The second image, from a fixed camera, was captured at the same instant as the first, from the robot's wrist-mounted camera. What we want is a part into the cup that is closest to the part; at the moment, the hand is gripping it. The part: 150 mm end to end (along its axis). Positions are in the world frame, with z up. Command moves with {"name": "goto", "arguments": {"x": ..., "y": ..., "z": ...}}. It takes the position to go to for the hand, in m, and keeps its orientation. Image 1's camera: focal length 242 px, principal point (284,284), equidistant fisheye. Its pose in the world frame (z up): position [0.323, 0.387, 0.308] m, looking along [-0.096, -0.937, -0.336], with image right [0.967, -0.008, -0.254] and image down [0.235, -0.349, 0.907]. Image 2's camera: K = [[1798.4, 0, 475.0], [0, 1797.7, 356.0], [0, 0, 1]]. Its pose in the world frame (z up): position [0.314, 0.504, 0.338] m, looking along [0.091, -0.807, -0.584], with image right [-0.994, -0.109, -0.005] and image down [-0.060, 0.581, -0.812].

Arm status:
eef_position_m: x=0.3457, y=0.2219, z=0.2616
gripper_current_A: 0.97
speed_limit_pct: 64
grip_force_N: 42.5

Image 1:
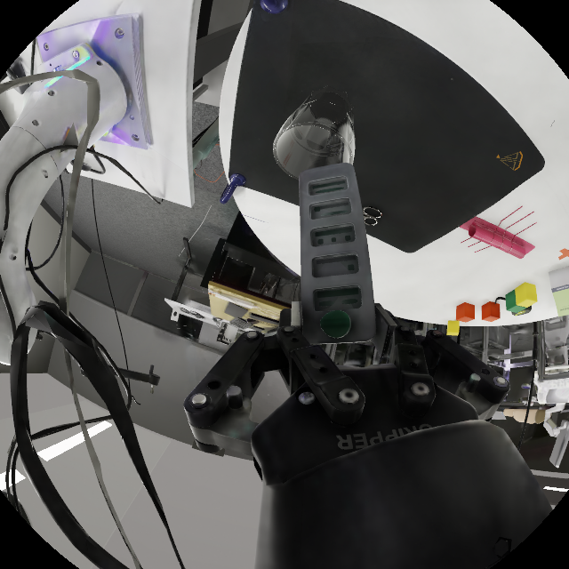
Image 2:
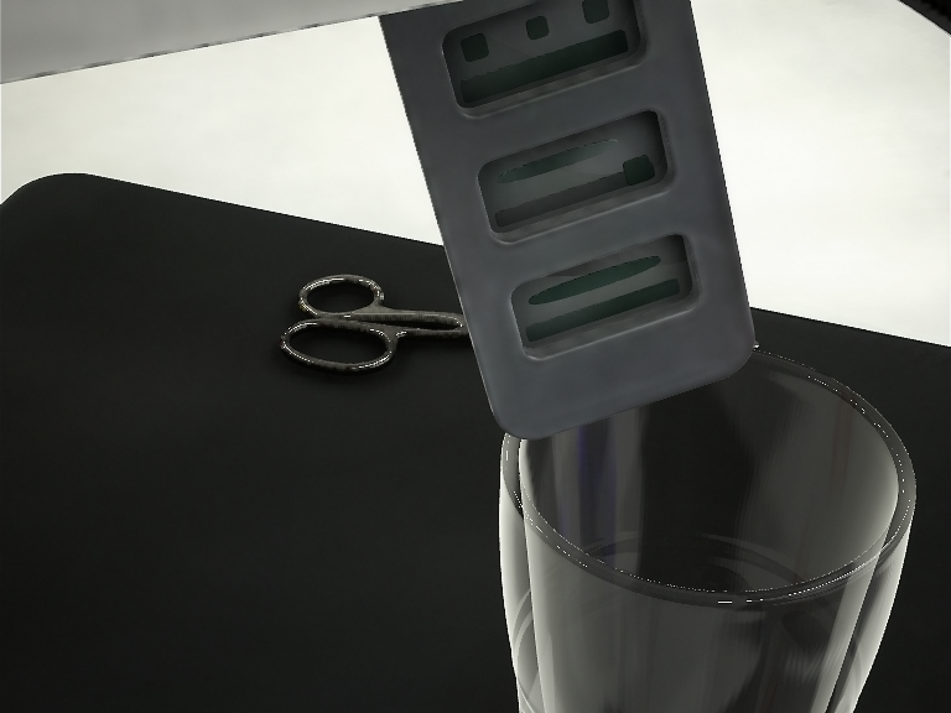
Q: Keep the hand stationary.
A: {"name": "goto", "arguments": {"x": 0.3457, "y": 0.2219, "z": 0.2616}}
